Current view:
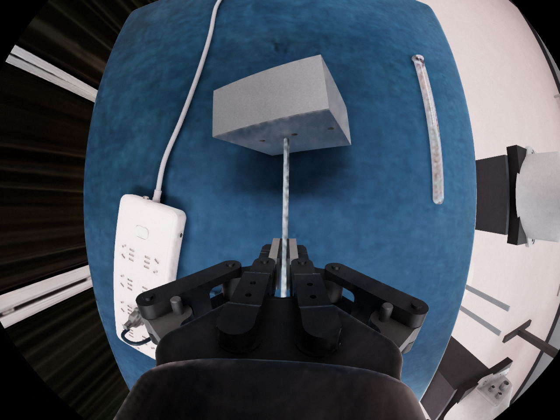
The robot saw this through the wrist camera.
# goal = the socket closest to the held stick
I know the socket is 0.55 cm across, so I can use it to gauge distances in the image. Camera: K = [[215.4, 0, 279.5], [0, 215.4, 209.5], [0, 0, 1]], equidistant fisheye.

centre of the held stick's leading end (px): (286, 138)
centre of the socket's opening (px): (294, 134)
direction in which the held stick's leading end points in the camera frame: [0.02, -1.00, 0.01]
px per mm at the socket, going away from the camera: 0.4
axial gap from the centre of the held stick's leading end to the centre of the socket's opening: 1.7 mm
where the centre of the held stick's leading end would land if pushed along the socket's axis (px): (286, 136)
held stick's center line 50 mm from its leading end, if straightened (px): (290, 202)

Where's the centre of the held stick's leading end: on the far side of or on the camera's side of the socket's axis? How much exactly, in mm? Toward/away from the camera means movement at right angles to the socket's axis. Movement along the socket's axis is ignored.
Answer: Unclear from this view: probably between 0.0 mm and 12.0 mm to the far side. I'd look again from closer, or from another side.

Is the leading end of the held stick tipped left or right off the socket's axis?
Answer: right

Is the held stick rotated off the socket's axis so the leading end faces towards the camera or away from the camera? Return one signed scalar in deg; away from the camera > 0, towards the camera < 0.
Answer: +4
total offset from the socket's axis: 6.8 mm
